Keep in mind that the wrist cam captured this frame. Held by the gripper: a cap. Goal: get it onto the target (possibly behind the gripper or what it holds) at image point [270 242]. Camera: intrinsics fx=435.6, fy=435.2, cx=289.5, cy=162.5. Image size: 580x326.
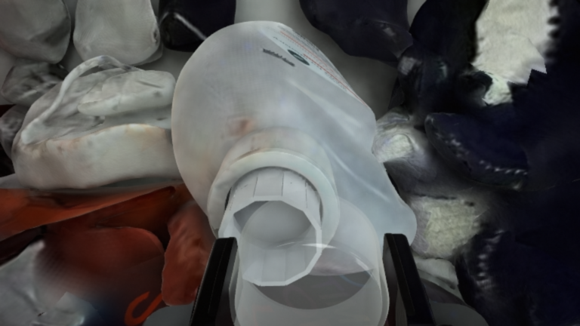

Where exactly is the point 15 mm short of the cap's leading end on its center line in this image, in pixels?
[308, 283]
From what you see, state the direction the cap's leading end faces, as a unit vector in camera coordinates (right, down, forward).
[0.04, -0.38, 0.93]
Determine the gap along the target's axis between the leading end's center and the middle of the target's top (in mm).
22.4
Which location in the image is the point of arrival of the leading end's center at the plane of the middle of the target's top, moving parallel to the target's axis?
[307, 222]
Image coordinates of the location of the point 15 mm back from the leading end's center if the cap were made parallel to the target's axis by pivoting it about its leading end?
[310, 282]
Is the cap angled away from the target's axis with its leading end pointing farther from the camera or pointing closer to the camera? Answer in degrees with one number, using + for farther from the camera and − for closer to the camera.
-2.3
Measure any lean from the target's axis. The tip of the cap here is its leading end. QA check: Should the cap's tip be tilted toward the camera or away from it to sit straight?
The tip should be tilted 2.3° away from the camera.
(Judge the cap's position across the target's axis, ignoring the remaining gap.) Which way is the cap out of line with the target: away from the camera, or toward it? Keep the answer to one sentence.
It is out of line toward the camera.
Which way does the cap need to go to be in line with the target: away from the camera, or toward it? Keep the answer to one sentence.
It needs to go away from the camera.
